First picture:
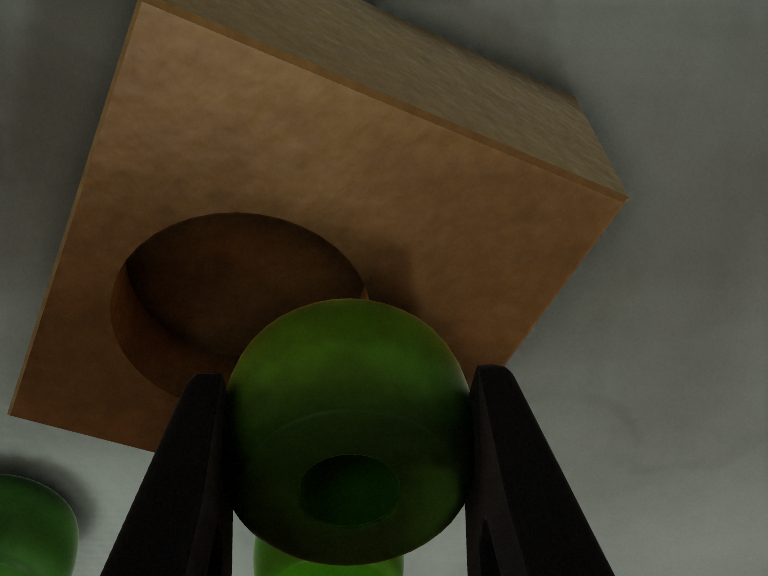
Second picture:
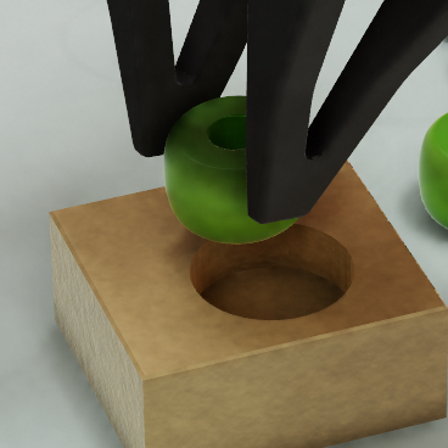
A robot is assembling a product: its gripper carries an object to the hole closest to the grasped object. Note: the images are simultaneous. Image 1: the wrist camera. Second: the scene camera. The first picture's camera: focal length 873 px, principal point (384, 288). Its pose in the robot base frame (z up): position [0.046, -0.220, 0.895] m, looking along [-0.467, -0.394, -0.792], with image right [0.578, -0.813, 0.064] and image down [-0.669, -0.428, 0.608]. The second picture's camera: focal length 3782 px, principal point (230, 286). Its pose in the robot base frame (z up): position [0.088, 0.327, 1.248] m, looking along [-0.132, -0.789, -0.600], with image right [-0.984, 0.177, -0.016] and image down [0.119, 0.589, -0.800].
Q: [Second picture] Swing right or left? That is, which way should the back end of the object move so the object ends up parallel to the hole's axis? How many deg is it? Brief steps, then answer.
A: Leading end at (240, 206)
10 mm back along its center line: (237, 166)
If it were straight, that would be at (239, 164)
The difference has a component of 2.2 px left
At about 5.18 px/mm, that's 2.2 / 5.18 = 0.4 mm
Its back end leans asin(0.4 / 10) = 2° that way, so its leading end points right
=> 2 deg right

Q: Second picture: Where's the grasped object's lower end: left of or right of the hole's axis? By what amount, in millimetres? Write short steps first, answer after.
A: Leading end at (240, 206), hole at (272, 270)
Gap along the axis ≈ 6.7 mm
Pushed straight in, it lands at (241, 234)
Its miss has a component of 30.5 px left
Scale that way ≈ 5.14 px/mm
Offset = 30.5 / 5.14 = 5.9 mm
=> 5.9 mm left

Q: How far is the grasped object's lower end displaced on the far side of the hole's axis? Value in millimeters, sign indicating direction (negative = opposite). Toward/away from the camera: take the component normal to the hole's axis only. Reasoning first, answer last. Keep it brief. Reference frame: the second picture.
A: The second picture: leading end at (240, 206), hole at (272, 270)
The first picture: leading end at (347, 379), hole at (242, 321)
Let g be the gap along the axis, d the offset away from the second picture's camera, and s the offset to the right in the second picture
s ≈ -5.9 mm
In the second picture it looks 12.5 mm out along the axis: 0.8 g + 0.6 d = 12.5
In the first picture it looks 13.2 mm across the axis (right is positive): 0.81 d - 0.58 s = 13.2
Solving: g = 6.6 mm, d = 12.1 mm
=> 12.1

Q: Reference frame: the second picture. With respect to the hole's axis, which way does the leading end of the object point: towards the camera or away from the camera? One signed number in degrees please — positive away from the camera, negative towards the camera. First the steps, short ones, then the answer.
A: If it were straight, the object would be seen about 54° from end-on
It's seen about 51° from end-on
Its back end leans 54 - 51 = 3° towards the camera, so its leading end points away from the camera
=> 3
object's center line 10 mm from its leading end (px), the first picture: (348, 436)
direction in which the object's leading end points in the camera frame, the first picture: [-0.05, -0.55, 0.84]
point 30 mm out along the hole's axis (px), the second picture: (270, 142)
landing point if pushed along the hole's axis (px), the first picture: (345, 343)

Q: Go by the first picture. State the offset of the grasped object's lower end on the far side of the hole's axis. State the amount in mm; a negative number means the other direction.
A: 3.3

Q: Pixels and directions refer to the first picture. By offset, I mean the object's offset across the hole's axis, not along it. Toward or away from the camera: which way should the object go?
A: Toward the camera

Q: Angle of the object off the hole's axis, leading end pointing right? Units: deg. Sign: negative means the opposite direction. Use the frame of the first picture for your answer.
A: 1

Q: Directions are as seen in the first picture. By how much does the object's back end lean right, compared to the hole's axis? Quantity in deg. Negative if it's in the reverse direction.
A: -1
